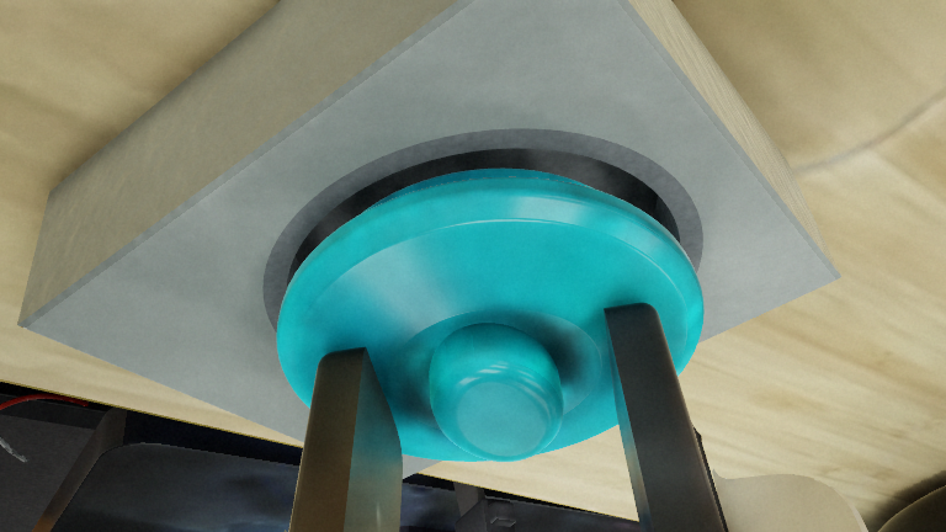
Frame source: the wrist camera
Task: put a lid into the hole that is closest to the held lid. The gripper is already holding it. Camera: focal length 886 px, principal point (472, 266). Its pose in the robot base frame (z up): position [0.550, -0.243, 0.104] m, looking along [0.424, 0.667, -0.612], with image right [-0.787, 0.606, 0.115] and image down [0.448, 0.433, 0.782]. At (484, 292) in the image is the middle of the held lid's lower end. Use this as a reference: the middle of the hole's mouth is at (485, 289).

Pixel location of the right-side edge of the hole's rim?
(680, 259)
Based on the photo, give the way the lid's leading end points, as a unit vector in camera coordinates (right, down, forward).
[-0.07, -0.73, 0.68]
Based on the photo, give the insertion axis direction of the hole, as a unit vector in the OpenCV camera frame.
[-0.12, -0.78, 0.61]
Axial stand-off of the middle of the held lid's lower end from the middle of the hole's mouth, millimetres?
3.3 mm
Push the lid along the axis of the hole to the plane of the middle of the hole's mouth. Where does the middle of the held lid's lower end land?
(482, 274)
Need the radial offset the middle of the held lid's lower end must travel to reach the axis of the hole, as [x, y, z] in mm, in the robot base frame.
[1.9, 3.3, 0.0]
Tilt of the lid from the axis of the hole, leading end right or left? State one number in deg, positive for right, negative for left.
2
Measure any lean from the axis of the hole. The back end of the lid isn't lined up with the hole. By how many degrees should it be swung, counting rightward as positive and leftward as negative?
+2°
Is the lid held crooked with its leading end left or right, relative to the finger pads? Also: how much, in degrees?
0 degrees
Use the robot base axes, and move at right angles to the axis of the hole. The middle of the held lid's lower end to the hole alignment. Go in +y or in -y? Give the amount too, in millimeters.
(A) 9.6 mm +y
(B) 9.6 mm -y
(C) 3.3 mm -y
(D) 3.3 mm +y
D
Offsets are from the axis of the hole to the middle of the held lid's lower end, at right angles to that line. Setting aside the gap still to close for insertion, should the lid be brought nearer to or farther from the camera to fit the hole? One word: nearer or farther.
farther
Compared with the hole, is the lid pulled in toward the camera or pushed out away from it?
Pulled in
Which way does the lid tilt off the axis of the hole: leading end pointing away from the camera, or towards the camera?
Away
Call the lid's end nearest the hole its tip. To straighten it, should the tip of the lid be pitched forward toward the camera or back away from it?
The tip should be pitched forward toward the camera.
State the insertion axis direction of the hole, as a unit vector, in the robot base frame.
[0.00, 0.00, -1.00]
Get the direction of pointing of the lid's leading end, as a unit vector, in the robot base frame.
[0.02, 0.10, -0.99]
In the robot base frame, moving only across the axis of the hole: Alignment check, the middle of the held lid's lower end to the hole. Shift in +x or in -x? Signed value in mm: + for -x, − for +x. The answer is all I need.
-1.9
